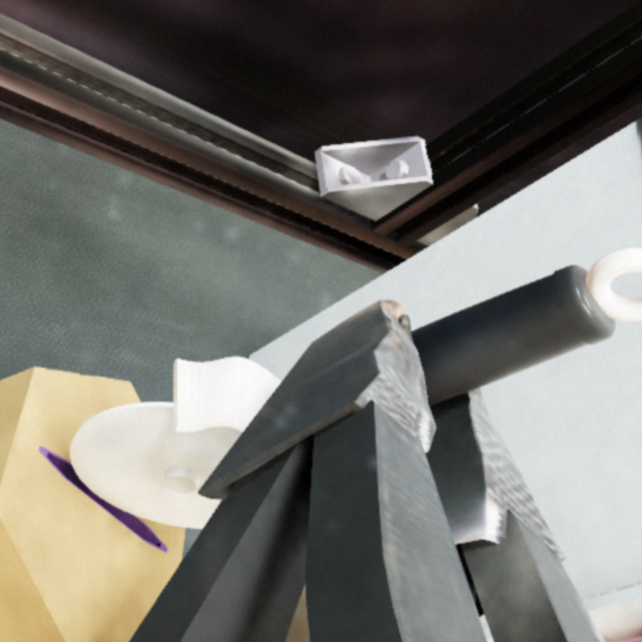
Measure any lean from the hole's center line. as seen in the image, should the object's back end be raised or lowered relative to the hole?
it should be lowered.
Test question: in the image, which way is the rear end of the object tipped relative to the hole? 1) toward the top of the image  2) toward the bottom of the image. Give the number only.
1
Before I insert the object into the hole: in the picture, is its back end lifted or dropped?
Lifted
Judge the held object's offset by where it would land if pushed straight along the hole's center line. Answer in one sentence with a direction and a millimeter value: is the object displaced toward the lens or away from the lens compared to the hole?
It is displaced 2.2 mm toward the lens.
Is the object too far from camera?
No
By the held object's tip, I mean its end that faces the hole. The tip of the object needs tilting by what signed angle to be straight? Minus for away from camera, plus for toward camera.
+11°
